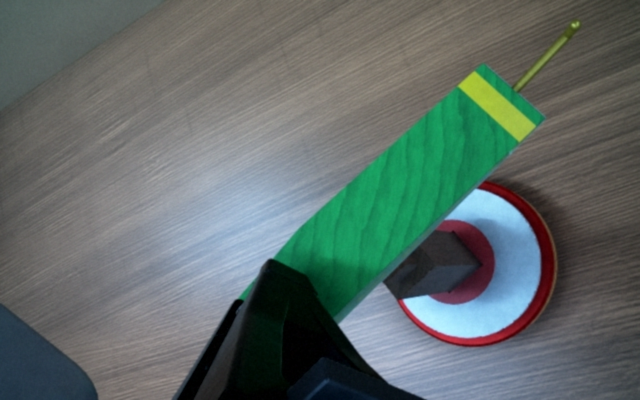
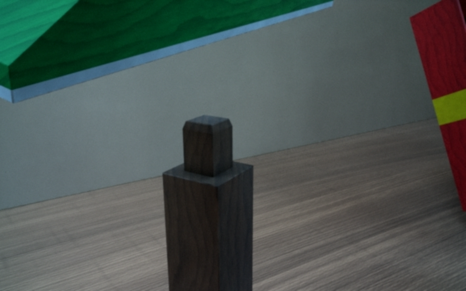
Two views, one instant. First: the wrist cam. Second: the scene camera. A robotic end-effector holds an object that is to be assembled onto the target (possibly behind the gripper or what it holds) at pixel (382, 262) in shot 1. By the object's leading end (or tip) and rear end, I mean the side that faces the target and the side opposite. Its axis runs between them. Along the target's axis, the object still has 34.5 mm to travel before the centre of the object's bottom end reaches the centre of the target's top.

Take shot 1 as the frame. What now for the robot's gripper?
Swing the object's rear end 13 deg up in the image and 3 deg away from the camera, pivoting on its leading end. Shift the object 1.7 mm away from the camera. Then push it straight on.
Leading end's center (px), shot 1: (352, 262)
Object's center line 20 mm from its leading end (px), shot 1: (331, 274)
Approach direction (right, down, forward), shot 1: [0.49, 0.10, 0.86]
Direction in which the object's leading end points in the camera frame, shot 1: [0.43, -0.12, 0.90]
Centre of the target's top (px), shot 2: (207, 119)
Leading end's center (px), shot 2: (210, 26)
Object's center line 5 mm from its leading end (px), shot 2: (211, 12)
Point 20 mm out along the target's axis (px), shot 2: (206, 66)
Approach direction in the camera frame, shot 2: [0.00, 0.96, 0.30]
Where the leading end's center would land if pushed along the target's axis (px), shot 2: (211, 119)
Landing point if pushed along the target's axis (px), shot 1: (386, 262)
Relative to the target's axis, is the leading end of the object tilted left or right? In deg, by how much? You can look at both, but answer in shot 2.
6 deg left
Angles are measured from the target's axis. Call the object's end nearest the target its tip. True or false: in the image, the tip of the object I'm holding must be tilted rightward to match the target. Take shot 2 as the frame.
True
